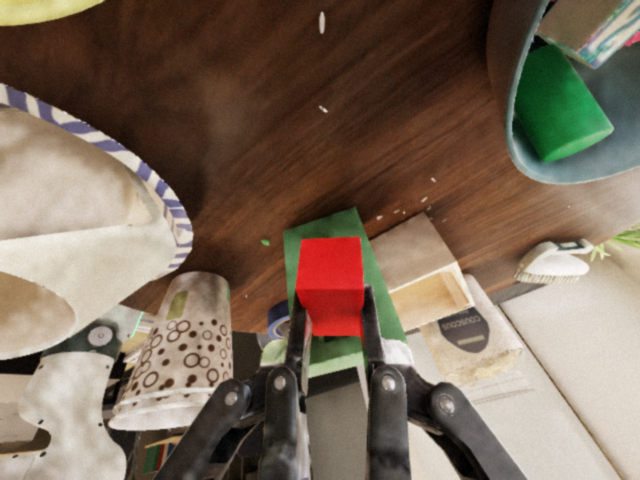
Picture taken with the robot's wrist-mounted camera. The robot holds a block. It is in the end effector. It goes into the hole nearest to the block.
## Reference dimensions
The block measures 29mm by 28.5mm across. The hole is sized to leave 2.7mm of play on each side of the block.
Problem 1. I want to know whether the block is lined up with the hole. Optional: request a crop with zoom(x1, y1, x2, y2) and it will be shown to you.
zoom(240, 220, 400, 380)
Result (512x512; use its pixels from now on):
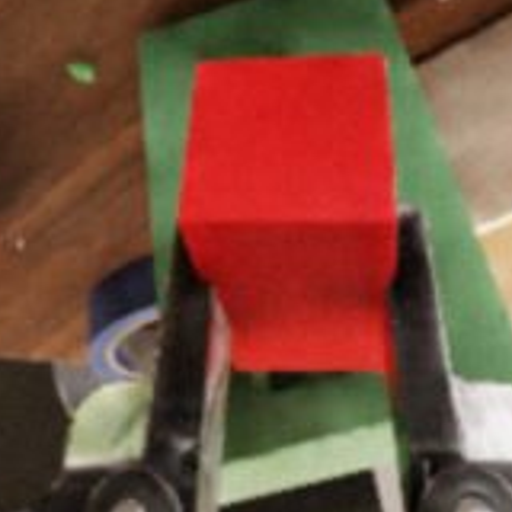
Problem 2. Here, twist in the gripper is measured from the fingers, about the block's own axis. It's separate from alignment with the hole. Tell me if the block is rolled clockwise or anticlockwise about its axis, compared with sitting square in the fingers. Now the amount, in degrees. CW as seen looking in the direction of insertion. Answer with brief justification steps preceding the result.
Across its leading end, its midline runs from (239, 299) to (384, 299)
Square in the fingers, that would run from (239, 300) to (384, 298)
So it's rolled about 1° clockwise
So: clockwise, 1°
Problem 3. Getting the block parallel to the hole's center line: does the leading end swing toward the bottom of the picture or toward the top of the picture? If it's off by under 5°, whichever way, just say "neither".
neither
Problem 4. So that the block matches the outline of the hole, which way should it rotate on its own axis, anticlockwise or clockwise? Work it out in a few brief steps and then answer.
Across its leading end, its midline runs from (239, 299) to (384, 299)
Matched to the hole, that would run from (240, 313) to (382, 285)
So it's rolled about 12° clockwise
So: anticlockwise
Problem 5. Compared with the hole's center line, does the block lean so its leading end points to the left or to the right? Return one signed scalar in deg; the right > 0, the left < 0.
-11
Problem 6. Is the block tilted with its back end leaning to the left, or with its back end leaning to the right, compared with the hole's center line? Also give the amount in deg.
right, 11°
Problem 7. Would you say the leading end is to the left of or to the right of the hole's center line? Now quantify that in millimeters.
right, 0.6 mm
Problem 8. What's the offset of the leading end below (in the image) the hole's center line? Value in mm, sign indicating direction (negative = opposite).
4.3
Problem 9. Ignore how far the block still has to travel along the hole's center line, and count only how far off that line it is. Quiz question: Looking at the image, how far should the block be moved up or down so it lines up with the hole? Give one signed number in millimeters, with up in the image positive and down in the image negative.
+4.3 mm
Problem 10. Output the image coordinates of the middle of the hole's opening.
(318, 295)
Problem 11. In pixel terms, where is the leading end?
(311, 299)
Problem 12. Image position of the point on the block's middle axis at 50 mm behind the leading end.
(292, 165)
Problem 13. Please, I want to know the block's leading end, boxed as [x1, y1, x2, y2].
[235, 233, 389, 373]
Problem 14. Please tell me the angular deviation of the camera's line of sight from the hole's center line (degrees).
25°
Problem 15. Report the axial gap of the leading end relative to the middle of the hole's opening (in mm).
9.4 mm
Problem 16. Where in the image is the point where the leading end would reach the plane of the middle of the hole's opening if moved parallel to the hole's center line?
(322, 315)
